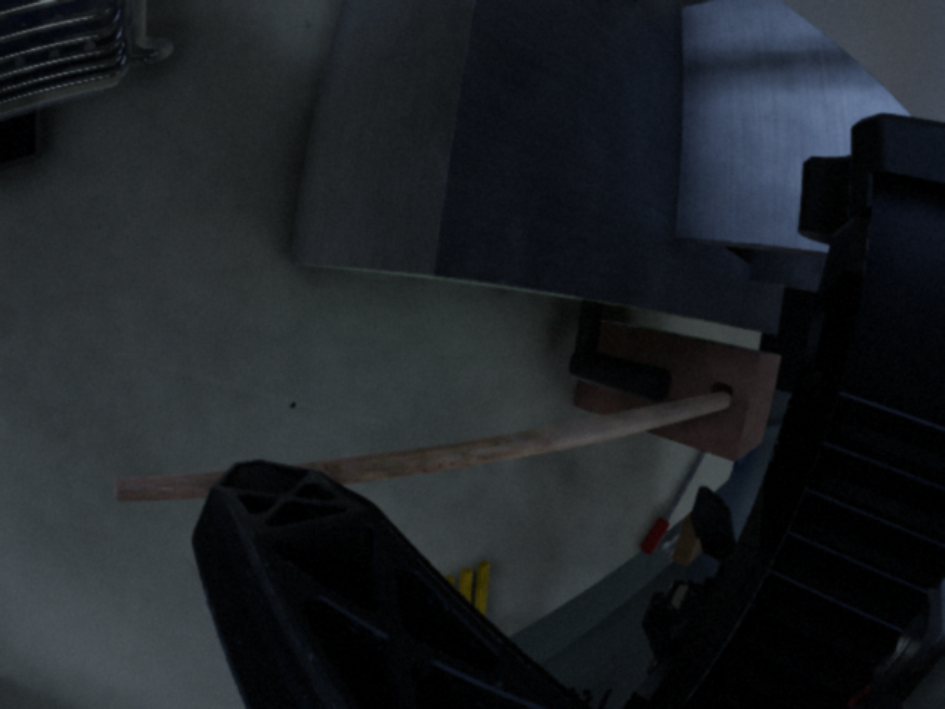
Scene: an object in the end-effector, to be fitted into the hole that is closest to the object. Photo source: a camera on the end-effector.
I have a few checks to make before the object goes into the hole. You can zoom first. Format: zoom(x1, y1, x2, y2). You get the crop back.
zoom(660, 320, 810, 470)
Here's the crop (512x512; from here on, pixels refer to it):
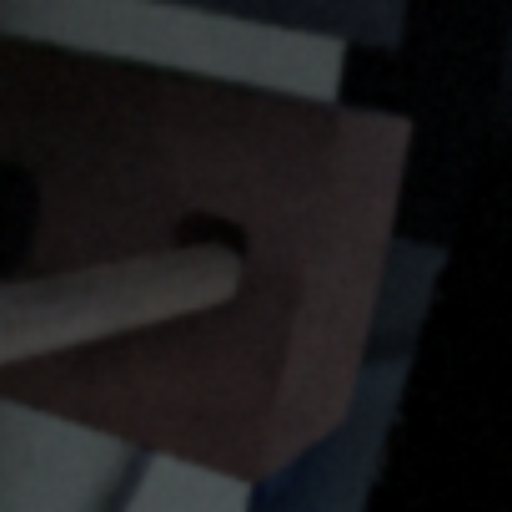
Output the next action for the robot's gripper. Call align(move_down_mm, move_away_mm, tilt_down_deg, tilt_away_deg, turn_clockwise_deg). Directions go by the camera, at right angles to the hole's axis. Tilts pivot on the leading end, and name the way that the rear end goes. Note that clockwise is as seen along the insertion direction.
align(-2.9, 3.0, 0, -5, 0)
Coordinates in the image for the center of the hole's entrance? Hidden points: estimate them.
x=206, y=254
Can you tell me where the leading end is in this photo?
x=217, y=271
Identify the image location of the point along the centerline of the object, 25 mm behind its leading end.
x=149, y=288
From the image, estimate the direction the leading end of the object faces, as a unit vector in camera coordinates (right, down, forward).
[0.82, -0.01, 0.57]
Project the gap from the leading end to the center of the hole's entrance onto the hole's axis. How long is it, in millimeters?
Unclear from this far: probably 0 to 24 mm. A closer look would settle it.
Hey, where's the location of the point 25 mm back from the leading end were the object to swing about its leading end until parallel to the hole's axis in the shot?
x=164, y=284
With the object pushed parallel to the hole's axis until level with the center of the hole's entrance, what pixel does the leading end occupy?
x=227, y=269
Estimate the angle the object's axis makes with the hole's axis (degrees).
5.5
